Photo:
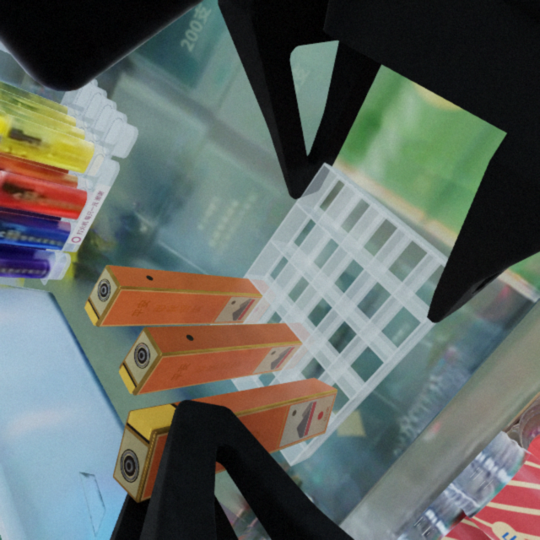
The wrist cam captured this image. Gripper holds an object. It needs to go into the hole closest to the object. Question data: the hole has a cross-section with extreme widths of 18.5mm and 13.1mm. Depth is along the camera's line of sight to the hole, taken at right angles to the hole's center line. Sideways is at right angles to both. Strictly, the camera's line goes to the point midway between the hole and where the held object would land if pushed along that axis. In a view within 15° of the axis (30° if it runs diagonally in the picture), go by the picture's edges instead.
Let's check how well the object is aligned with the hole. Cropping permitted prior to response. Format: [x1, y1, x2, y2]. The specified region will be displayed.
[230, 300, 380, 450]
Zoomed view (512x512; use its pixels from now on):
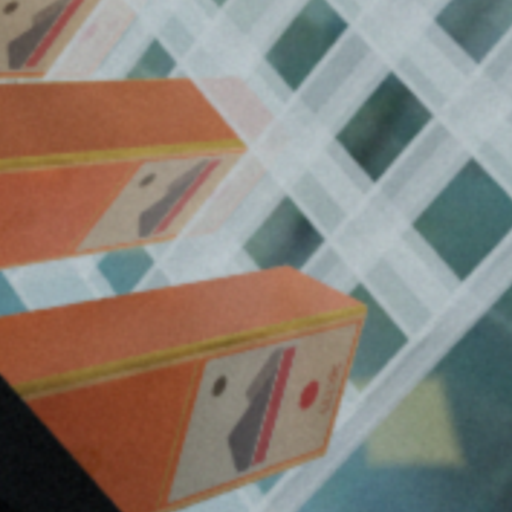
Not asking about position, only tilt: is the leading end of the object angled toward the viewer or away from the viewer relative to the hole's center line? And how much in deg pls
toward, 1°
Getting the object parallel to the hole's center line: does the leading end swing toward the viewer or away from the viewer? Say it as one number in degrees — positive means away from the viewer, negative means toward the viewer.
1
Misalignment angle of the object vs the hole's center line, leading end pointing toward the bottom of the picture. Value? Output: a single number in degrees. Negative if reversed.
1
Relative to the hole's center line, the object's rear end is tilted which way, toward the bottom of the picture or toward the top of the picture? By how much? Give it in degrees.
up, 1°
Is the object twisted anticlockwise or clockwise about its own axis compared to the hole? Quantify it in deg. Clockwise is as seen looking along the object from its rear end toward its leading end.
anticlockwise, 25°
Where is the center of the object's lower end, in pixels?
(306, 358)
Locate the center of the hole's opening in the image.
(317, 348)
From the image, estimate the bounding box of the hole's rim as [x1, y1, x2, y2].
[233, 246, 408, 451]
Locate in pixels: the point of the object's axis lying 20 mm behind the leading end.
(198, 388)
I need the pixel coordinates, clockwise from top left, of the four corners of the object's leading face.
(286, 262), (372, 305), (327, 458), (244, 409)
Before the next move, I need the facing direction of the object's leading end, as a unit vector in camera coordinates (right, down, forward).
[0.62, 0.09, 0.78]
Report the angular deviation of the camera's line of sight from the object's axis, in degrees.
33°
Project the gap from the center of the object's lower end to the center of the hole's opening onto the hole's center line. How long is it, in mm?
2.4 mm
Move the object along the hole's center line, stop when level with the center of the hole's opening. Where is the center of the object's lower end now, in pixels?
(318, 355)
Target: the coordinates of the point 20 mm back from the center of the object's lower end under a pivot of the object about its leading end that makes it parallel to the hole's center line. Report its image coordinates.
(201, 391)
